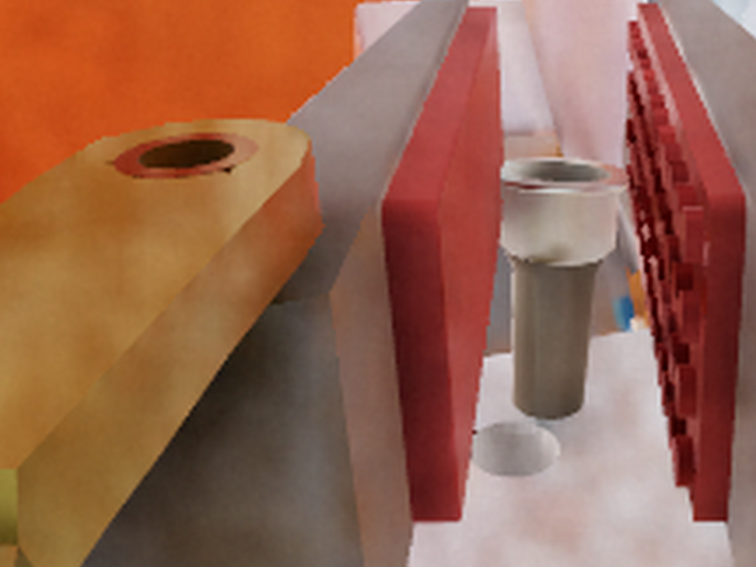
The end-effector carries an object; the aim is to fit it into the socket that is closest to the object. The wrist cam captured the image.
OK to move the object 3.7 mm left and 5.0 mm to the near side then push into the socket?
Not yet. Swing the object's back end 9 degrees to the near side, pivoting on its leading end. Then make that move, and push it straight in.
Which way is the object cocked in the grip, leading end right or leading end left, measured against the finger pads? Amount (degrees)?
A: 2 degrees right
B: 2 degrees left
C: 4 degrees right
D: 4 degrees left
D
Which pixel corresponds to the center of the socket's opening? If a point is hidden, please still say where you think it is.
(513, 448)
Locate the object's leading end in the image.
(547, 406)
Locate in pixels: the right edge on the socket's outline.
(559, 449)
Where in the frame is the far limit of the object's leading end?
(547, 391)
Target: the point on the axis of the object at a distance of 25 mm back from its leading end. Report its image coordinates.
(559, 193)
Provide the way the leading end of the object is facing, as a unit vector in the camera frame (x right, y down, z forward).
[-0.05, 0.96, 0.29]
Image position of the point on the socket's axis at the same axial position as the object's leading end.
(513, 431)
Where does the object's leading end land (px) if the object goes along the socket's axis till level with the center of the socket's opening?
(547, 422)
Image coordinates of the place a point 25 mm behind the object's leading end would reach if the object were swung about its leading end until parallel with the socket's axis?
(554, 205)
